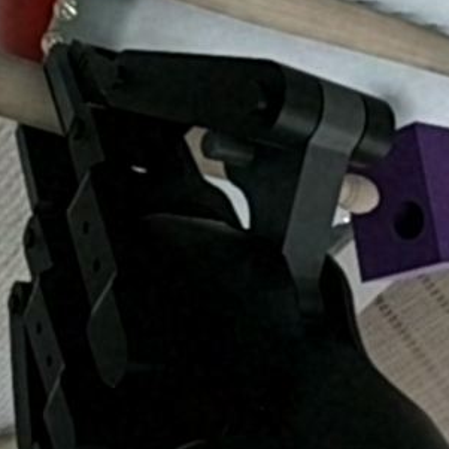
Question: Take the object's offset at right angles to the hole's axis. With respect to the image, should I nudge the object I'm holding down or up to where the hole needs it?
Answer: down
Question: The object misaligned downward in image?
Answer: No
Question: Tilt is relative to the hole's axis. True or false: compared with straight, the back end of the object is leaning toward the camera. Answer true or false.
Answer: false
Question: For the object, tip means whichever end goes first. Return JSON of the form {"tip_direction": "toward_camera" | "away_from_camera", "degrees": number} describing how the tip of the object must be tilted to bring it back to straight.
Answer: {"tip_direction": "away_from_camera", "degrees": 5}
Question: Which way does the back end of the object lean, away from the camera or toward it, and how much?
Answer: Away from the camera, 5 degrees.
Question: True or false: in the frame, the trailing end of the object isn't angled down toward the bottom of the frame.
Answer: True
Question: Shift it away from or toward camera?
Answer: Toward
